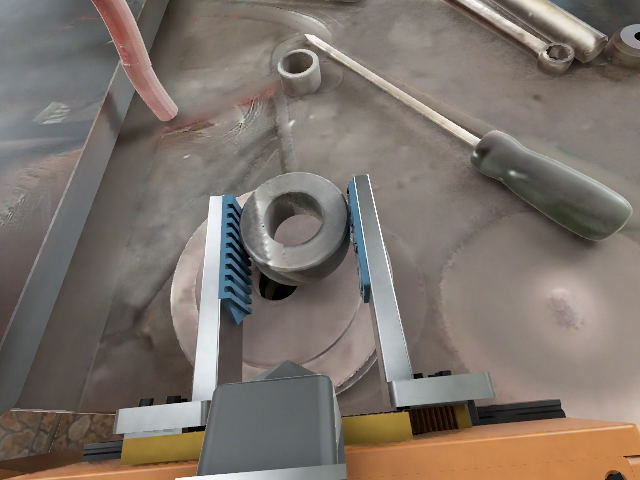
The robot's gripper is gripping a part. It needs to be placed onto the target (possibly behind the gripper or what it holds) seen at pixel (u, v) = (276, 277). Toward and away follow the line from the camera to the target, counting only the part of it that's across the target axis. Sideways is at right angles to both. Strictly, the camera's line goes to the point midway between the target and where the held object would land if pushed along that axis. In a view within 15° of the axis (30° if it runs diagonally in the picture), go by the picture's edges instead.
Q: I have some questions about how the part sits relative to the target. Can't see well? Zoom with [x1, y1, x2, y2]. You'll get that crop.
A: [140, 130, 490, 480]
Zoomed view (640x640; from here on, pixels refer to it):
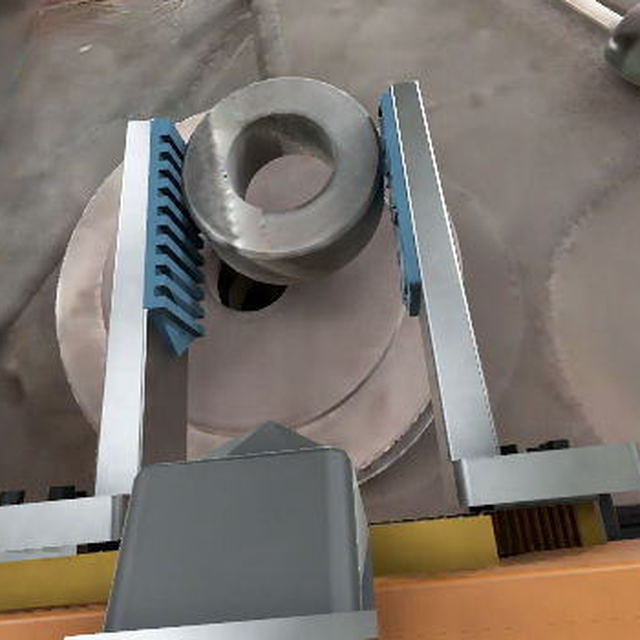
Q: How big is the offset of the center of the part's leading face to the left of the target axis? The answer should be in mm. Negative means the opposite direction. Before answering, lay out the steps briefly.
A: Lower end at (293, 197), target at (248, 269)
Gap along the axis ≈ 19.0 mm
Pushed straight on, it lands at (305, 228)
Its miss has a component of 69.5 px to the right
Scale that way ≈ 3.89 px/mm
Offset = 69.5 / 3.89 = 17.9 mm
So: -17.9
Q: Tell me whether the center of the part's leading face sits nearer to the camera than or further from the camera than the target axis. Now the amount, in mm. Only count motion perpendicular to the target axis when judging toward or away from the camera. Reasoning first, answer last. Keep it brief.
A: Lower end at (293, 197), target at (248, 269)
Gap along the axis ≈ 19.0 mm
Pushed straight on, it lands at (305, 228)
Its miss has a component of 7.0 px further from the camera
Scale that way ≈ 3.53 px/mm
Offset = 7.0 / 3.53 = 2.0 mm
So: Further, 2.0 mm
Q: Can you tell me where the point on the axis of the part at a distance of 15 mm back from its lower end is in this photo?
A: (281, 166)
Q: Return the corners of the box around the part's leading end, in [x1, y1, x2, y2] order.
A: [203, 119, 384, 286]
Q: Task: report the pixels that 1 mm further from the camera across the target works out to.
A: 3.6
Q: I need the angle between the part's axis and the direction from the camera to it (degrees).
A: 28 degrees
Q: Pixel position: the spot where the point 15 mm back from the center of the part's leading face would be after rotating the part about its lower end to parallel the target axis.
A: (280, 167)
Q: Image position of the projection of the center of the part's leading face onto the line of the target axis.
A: (228, 241)
